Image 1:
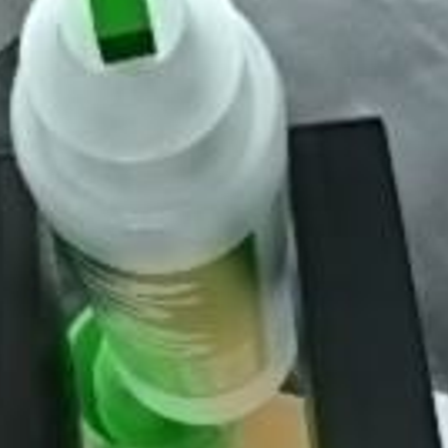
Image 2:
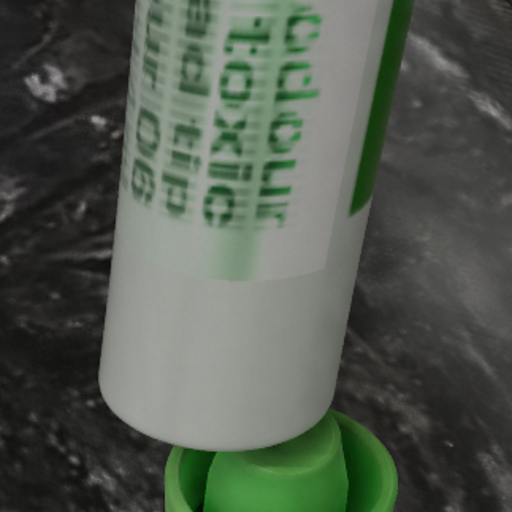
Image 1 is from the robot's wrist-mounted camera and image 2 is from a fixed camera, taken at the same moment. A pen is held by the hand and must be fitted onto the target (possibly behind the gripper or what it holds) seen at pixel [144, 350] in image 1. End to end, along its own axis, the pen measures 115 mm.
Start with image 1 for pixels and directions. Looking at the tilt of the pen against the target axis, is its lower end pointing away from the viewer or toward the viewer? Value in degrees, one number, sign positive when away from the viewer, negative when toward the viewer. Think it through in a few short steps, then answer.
Lower end at (202, 327)
50 mm back along its center line: (178, 232)
If it were straight, that would be at (167, 100)
The difference has a component of 125.7 px toward the viewer
At about 12.0 px/mm, that's 125.7 / 12.0 = 10.5 mm
Its rear end leans asin(10.5 / 50) = 12° that way, so its lower end points away from the viewer
=> 12
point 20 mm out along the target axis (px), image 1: (127, 274)
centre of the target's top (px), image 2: (282, 432)
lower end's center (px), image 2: (212, 388)
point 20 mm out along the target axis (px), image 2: (305, 238)
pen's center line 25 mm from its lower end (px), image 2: (257, 87)
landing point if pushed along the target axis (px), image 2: (210, 416)
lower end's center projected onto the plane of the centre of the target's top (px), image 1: (204, 340)
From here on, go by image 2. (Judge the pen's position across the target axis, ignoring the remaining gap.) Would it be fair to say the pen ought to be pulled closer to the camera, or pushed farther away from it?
pulled
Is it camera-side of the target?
No.
